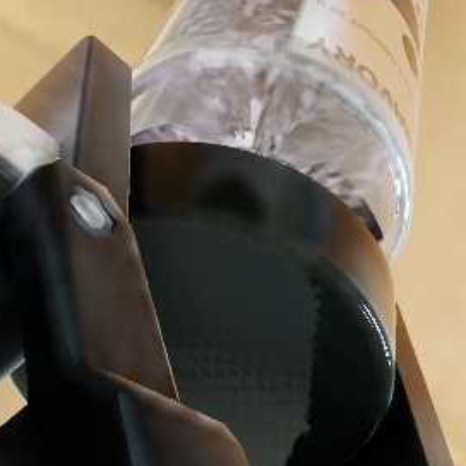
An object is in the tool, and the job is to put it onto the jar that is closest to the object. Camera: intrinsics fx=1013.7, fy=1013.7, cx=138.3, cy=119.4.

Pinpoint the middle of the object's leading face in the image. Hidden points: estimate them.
(202, 293)
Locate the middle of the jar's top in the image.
(243, 199)
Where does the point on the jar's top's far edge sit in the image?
(203, 315)
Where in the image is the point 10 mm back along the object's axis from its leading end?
(188, 355)
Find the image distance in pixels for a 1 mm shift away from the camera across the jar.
6.1
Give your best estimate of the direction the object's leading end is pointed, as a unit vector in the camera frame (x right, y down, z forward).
[0.21, -0.55, 0.81]
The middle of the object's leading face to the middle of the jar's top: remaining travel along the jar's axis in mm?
18.0 mm
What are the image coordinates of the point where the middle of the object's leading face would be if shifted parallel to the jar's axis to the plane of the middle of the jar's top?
(231, 209)
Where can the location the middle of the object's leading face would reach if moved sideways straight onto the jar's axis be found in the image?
(215, 283)
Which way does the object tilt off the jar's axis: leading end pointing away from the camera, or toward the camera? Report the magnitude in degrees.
toward, 2.9 degrees
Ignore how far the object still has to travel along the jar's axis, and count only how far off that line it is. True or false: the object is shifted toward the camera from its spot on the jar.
False
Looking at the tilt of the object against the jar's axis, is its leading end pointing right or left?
left
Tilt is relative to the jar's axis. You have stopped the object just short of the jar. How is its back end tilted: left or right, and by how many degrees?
Right, 4.0°
